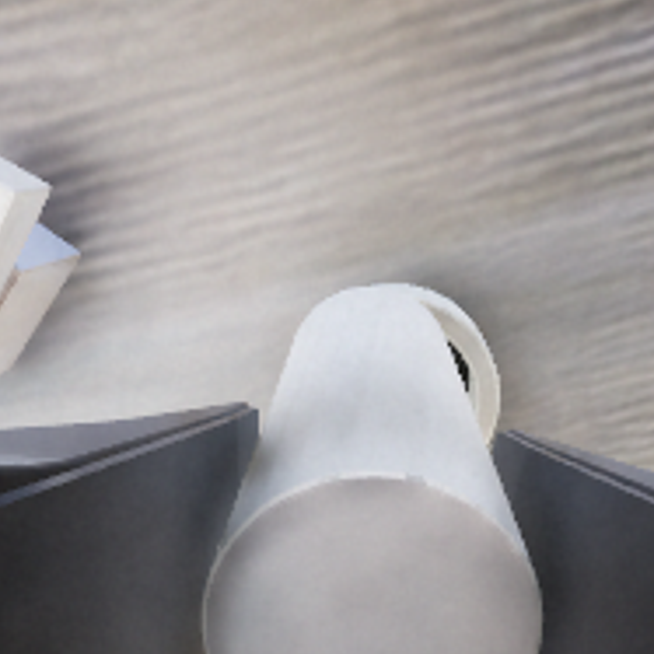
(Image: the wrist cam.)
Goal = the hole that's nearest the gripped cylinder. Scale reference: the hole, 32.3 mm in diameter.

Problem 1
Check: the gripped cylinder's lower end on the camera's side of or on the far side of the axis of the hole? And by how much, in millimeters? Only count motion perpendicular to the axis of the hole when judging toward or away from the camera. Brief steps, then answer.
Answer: Leading end at [370, 365], hole at [392, 401]
Gap along the axis ≈ 4.3 mm
Pushed straight in, it lands at [370, 359]
Its miss has a component of 41.7 px towards the camera
Scale that way ≈ 4.96 px/mm
Offset = 41.7 / 4.96 = 8.4 mm
Answer: camera's side, 8.4 mm

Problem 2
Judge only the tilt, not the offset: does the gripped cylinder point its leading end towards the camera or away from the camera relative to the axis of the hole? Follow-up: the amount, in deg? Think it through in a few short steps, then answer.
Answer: Leading end at [370, 365]
50 mm back along its center line: [369, 461]
If it were straight, that would be at [363, 458]
The difference has a component of 3.3 px away from the camera
At about 7.08 px/mm, that's 3.3 / 7.08 = 0.5 mm
Its back end leans asin(0.5 / 50) = 1° that way, so its leading end points towards the camera
Answer: towards, 1°

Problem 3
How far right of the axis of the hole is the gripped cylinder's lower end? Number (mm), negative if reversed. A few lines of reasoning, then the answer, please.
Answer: Leading end at [370, 365], hole at [392, 401]
Gap along the axis ≈ 4.3 mm
Pushed straight in, it lands at [370, 359]
Its miss has a component of 22.6 px left
Scale that way ≈ 5.14 px/mm
Offset = 22.6 / 5.14 = 4.4 mm
Answer: -4.4

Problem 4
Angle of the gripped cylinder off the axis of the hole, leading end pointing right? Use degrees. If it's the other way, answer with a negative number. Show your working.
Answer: Leading end at [370, 365]
50 mm back along its center line: [369, 461]
If it were straight, that would be at [363, 458]
The difference has a component of 6.9 px right
At about 7.53 px/mm, that's 6.9 / 7.53 = 0.9 mm
Its back end leans asin(0.9 / 50) = 1° that way, so its leading end points left
Answer: -1

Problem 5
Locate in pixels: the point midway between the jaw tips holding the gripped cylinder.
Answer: [368, 446]

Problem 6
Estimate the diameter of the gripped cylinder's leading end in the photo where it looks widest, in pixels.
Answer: 159 px

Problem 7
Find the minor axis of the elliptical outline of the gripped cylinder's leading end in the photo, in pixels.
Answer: 153 px

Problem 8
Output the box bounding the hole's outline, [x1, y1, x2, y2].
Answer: [306, 318, 478, 481]

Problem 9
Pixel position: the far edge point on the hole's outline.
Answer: [390, 482]

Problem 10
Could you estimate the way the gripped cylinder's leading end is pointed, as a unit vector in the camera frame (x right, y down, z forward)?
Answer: [0.00, -0.27, 0.96]

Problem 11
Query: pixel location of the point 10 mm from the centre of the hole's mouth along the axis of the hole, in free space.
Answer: [392, 417]
